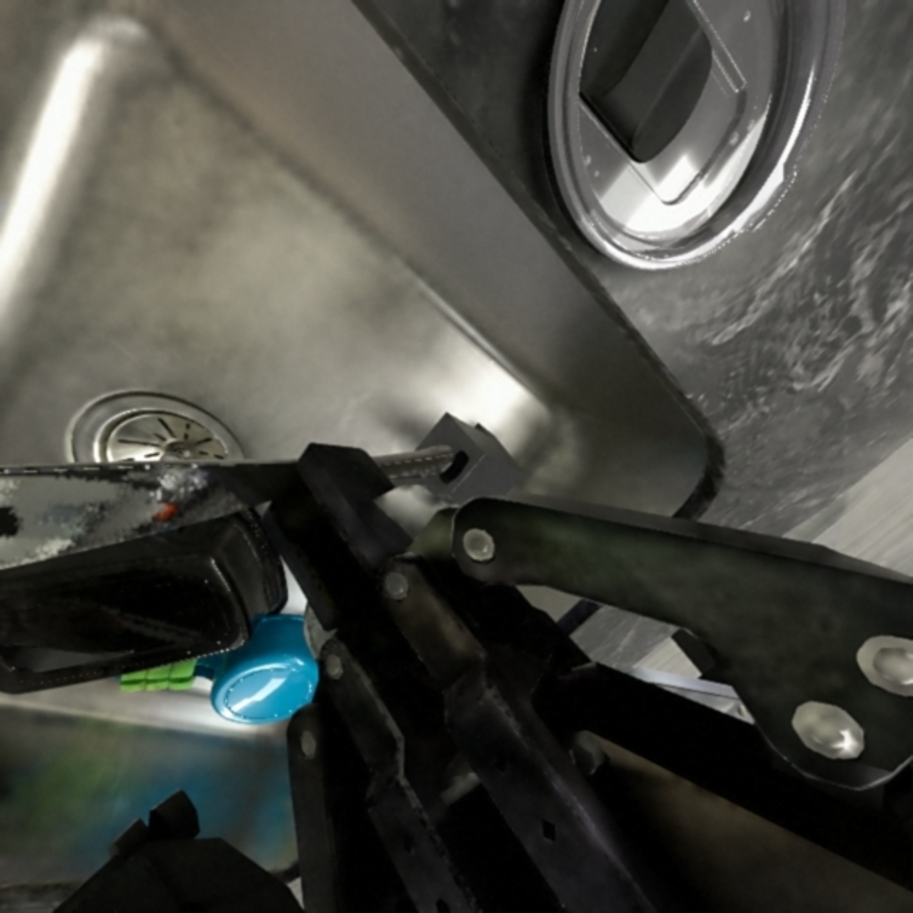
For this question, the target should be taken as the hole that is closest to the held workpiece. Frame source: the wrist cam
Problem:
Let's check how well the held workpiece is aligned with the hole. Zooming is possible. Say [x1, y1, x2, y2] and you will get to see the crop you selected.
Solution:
[330, 370, 500, 540]
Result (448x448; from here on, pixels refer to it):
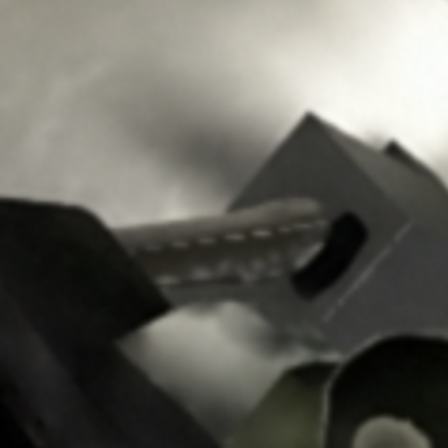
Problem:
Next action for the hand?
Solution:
Tilt the held workpiece's tail end 9° toward the top of the picture and 21° further from the camera, pivoting on its leading end. Shift the held workpiece 2.3 mm toward the bottom of the picture and 1.8 mm further from the camera. Then slide it straight in.
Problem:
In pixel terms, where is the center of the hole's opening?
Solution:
(328, 256)
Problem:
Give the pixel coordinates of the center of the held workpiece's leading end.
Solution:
(307, 238)
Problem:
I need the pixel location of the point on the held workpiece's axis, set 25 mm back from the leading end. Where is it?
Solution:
(264, 243)
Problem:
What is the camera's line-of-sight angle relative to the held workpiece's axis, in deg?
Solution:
20
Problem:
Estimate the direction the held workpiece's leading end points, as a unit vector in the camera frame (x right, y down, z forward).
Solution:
[0.31, -0.03, 0.95]
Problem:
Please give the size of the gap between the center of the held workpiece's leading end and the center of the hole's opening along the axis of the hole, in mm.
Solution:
12.2
